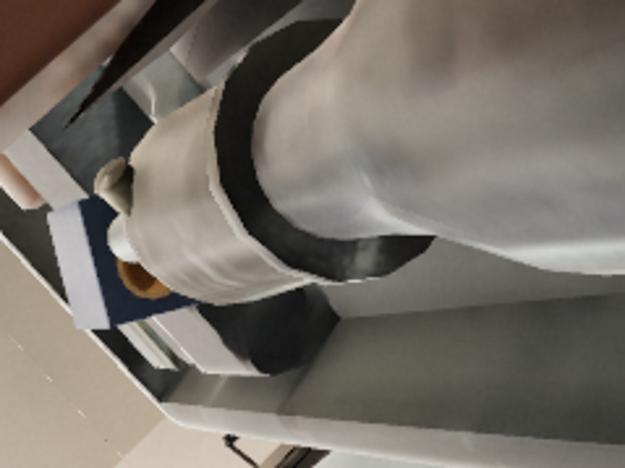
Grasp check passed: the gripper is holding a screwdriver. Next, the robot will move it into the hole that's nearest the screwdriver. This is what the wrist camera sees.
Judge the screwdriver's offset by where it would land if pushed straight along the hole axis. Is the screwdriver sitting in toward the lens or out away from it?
in

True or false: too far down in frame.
False
